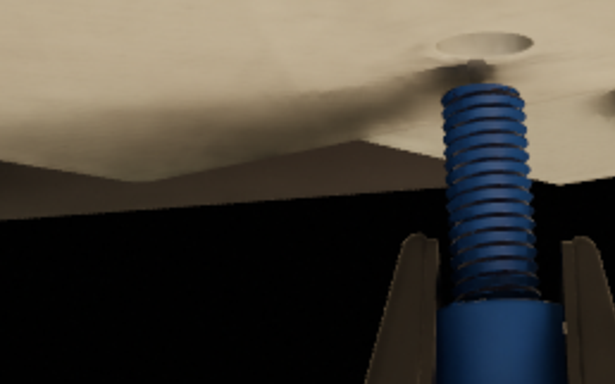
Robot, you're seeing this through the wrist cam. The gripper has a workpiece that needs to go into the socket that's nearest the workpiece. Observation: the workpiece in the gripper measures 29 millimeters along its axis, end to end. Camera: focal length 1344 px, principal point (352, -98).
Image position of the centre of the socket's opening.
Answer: (484, 46)
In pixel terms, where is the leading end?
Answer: (482, 98)
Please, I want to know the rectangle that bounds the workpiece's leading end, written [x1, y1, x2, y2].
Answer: [440, 82, 524, 112]
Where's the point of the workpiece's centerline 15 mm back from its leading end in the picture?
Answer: (493, 252)
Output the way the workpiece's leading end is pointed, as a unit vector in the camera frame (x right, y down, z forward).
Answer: [-0.02, -0.88, 0.48]
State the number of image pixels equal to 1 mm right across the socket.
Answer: 10.8
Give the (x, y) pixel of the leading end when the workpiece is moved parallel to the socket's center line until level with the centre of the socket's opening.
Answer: (480, 66)
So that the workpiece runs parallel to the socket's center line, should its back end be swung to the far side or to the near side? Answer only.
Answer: far side
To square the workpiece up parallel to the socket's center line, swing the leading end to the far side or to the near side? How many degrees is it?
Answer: near side, 7 deg
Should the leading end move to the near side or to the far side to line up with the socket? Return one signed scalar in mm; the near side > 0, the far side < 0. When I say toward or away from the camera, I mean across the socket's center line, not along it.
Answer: 7.1
